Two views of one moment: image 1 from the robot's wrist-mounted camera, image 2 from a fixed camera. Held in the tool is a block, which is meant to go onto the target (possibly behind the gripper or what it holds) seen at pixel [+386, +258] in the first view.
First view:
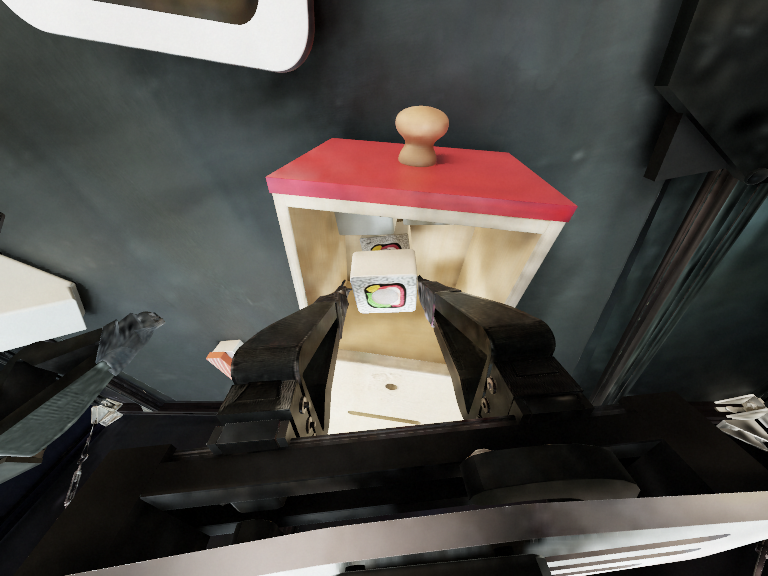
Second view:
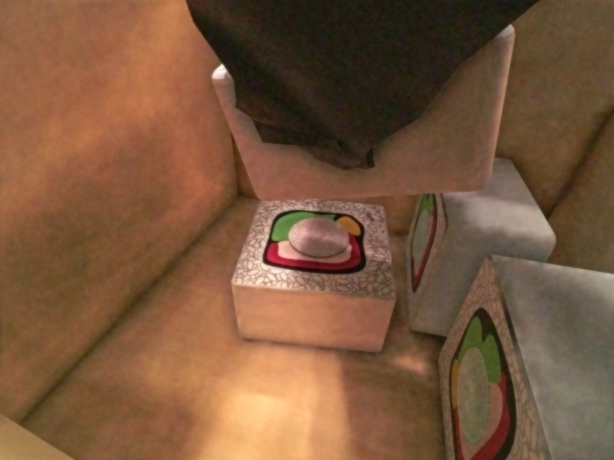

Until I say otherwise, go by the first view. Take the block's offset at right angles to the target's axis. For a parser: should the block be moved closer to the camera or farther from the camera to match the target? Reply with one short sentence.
It should be moved farther from the camera.
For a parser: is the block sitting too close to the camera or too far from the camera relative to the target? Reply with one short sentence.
It is too close to the camera.
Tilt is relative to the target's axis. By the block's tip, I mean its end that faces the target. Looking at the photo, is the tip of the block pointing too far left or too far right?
It's pointing too far left.
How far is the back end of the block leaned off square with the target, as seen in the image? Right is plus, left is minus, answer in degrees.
9°
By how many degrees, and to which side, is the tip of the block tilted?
9° to the left
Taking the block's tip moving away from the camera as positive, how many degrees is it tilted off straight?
-12°
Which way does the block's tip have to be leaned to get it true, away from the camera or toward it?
Away
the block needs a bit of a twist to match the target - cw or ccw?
ccw
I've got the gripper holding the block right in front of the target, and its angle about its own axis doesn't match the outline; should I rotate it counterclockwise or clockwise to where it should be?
Rotate it 8° counterclockwise.
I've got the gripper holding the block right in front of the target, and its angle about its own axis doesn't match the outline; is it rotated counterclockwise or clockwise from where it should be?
It's rotated 8° clockwise from where it should be.
